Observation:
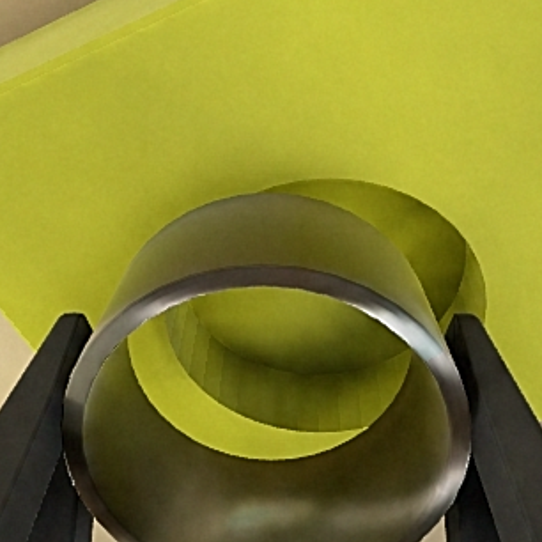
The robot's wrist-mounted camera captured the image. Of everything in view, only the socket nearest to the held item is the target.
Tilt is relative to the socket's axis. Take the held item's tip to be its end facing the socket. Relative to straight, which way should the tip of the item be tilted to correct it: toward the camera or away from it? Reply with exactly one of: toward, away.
toward
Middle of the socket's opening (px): (323, 323)
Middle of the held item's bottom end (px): (270, 346)
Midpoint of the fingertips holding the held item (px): (268, 330)
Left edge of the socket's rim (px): (165, 325)
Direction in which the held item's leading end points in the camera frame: [0.02, -0.45, 0.89]
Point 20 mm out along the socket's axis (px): (328, 401)
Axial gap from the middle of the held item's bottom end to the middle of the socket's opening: 7.4 mm
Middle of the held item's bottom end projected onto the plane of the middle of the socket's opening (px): (271, 320)
